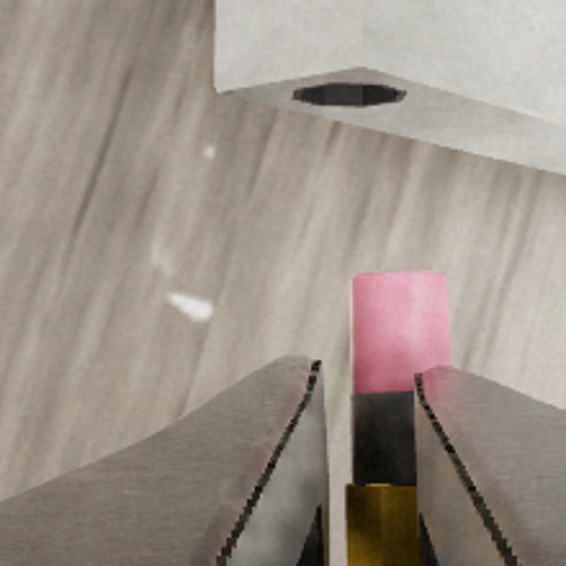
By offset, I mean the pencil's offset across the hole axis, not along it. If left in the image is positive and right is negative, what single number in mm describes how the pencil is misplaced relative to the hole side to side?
-3.9 mm
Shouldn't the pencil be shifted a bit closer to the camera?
No
